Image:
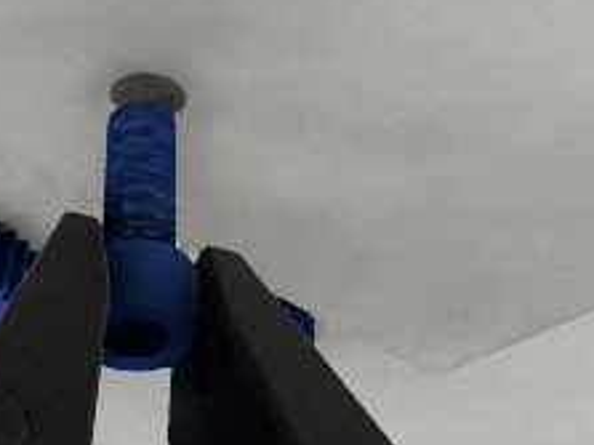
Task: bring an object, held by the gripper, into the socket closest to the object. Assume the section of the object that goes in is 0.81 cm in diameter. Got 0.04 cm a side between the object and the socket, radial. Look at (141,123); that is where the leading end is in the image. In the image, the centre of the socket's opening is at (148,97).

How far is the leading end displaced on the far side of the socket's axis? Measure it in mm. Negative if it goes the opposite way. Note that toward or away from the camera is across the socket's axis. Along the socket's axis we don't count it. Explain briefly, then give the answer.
Leading end at (141,123), socket at (148,97)
Gap along the axis ≈ 3.6 mm
Pushed straight in, it lands at (144,97)
Its miss has a component of 1.0 px farther from the camera
Scale that way ≈ 4.97 px/mm
Offset = 1.0 / 4.97 = 0.2 mm
Answer: 0.2
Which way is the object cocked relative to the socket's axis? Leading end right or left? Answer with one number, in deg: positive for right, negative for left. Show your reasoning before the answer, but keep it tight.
Leading end at (141,123)
20 mm back along its center line: (137,270)
If it were straight, that would be at (124,278)
The difference has a component of 11.7 px right
At about 9.28 px/mm, that's 11.7 / 9.28 = 1.3 mm
Its rear end leans asin(1.3 / 20) = 4° that way, so its leading end points left
Answer: -4
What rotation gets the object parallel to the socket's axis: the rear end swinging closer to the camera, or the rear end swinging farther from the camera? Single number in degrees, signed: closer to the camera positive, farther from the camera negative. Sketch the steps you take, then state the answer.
Leading end at (141,123)
20 mm back along its center line: (137,270)
If it were straight, that would be at (124,278)
The difference has a component of 8.1 px closer to the camera
At about 4.78 px/mm, that's 8.1 / 4.78 = 1.7 mm
Its rear end leans asin(1.7 / 20) = 5° that way, so its leading end points farther from the camera
Answer: -5
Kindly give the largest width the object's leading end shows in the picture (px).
69
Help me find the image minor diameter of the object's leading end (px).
45
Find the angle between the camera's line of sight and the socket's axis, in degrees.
54
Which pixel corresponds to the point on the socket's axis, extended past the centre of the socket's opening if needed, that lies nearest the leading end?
(145,122)
